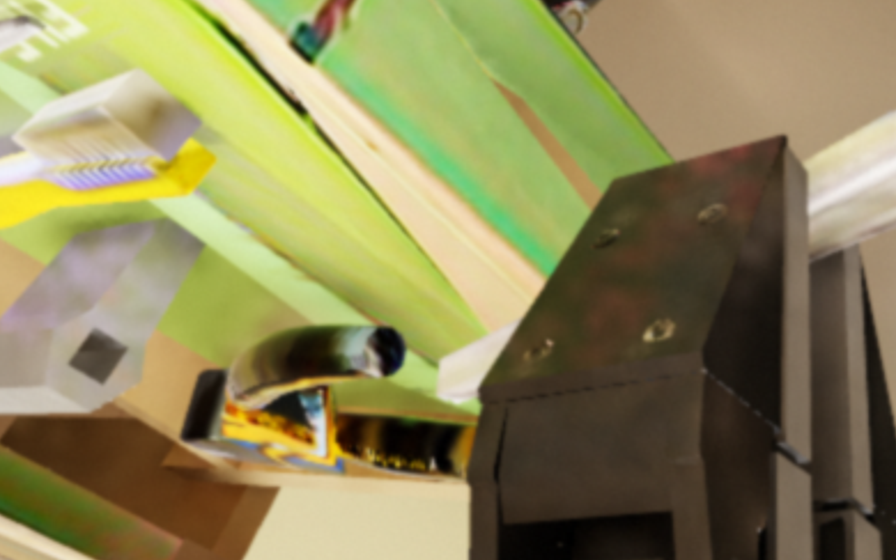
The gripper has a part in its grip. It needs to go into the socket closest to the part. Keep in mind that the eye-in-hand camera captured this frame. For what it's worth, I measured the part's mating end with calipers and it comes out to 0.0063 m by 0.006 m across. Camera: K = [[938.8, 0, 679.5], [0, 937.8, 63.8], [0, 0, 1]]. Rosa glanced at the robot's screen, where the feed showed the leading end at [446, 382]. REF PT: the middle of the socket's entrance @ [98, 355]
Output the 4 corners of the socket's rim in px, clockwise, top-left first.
[94, 326], [128, 348], [103, 385], [67, 364]
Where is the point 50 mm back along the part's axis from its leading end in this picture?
[734, 247]
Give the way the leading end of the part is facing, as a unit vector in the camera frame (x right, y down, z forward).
[-0.84, 0.46, 0.28]
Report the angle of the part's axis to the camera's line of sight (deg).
54°
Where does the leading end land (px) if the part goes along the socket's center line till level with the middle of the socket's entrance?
[101, 393]
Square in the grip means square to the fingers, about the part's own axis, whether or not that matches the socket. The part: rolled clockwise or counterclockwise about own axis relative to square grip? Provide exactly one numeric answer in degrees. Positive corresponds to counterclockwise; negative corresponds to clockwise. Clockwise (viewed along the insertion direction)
-4
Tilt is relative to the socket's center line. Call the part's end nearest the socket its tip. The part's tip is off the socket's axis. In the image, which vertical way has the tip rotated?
Down
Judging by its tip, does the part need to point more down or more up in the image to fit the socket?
up
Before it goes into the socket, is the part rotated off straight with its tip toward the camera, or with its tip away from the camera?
It's rotated with its tip toward the camera.
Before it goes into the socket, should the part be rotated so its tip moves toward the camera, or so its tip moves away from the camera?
It should be rotated so its tip moves away from the camera.
